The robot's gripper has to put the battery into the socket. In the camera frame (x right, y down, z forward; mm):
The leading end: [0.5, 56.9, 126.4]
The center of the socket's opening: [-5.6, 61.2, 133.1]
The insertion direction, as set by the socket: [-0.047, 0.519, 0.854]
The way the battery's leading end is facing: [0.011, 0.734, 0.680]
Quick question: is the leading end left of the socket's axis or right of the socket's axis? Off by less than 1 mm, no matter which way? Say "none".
right
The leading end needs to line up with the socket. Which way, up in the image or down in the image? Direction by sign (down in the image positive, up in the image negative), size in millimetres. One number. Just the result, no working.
0.2
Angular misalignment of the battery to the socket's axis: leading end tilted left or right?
right
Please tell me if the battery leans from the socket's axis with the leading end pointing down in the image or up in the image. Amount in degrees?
down, 15.9 deg
